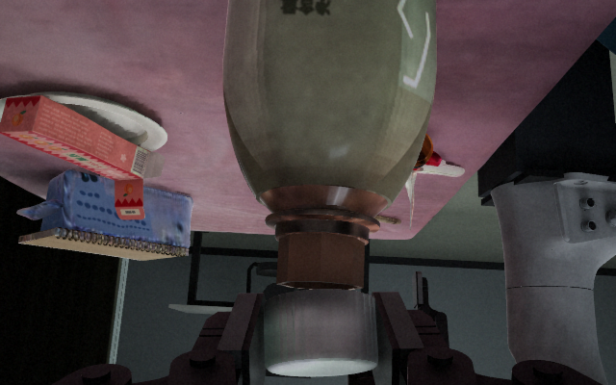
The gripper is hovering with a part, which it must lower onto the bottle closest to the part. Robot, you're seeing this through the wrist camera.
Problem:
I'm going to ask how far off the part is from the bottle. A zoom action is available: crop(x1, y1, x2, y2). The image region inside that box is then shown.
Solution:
crop(230, 185, 430, 385)
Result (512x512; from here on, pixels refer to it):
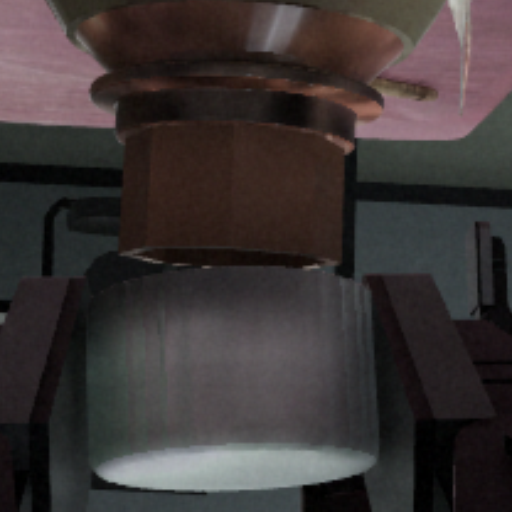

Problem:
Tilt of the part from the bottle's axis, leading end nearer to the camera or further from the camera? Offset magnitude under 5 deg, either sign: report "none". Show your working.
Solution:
If it were straight, the part would be seen about 86° from end-on
It's seen about 76° from end-on
Its back end leans 86 - 76 = 10° nearer to the camera, so its leading end points further from the camera
Final answer: Further

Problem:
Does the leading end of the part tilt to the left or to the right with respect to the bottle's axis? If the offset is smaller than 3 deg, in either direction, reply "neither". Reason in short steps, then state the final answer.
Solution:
Leading end at (229, 304)
10 mm back along its center line: (233, 404)
If it were straight, that would be at (224, 406)
The difference has a component of 8.5 px to the right
At about 10.19 px/mm, that's 8.5 / 10.19 = 0.8 mm
Its back end leans asin(0.8 / 10) = 5° that way, so its leading end points to the left
Final answer: Left

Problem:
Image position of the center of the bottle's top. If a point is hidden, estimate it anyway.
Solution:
(230, 259)

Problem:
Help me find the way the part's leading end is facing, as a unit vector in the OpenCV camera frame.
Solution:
[-0.03, -0.91, 0.42]

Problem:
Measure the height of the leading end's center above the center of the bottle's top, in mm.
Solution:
5.1

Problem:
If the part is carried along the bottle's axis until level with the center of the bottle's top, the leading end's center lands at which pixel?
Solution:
(231, 252)

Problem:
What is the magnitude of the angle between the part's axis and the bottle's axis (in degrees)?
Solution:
11
